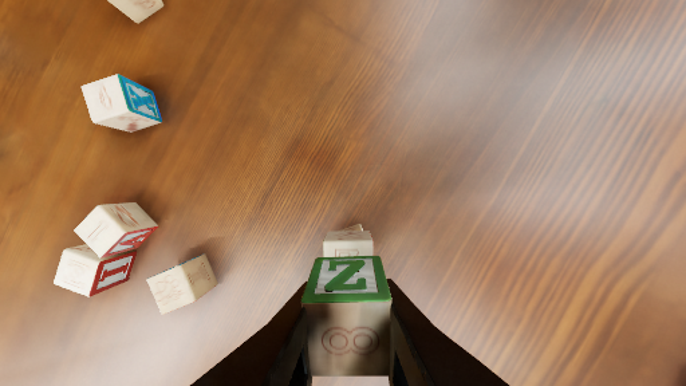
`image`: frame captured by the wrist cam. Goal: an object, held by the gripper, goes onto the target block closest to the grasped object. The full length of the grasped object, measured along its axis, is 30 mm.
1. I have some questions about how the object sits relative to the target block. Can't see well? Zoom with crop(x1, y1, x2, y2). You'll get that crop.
crop(260, 220, 400, 360)
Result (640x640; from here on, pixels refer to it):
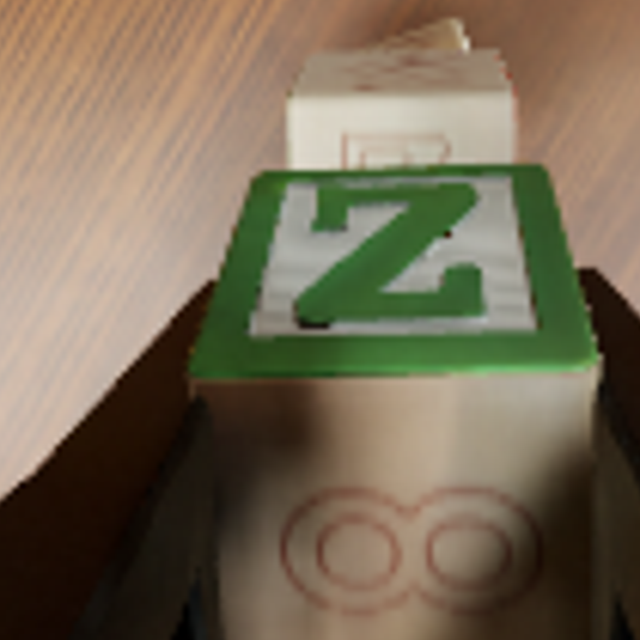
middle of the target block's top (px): (403, 206)
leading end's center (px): (406, 295)
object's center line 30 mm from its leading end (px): (400, 545)
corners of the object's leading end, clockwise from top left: (253, 168), (547, 158), (553, 417), (275, 422)
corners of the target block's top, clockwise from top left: (284, 97), (518, 94), (522, 315), (289, 317)
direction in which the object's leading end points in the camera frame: [0.04, -0.19, 0.98]
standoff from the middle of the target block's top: 0.0256 m
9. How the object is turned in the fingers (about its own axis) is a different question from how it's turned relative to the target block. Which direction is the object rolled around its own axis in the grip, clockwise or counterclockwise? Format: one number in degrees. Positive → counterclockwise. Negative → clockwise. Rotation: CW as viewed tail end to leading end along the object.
2
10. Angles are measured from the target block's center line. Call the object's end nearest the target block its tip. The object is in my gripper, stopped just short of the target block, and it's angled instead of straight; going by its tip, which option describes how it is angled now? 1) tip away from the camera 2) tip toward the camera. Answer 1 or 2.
2
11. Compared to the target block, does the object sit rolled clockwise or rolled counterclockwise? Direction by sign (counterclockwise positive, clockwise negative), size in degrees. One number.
2
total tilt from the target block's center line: 10 degrees
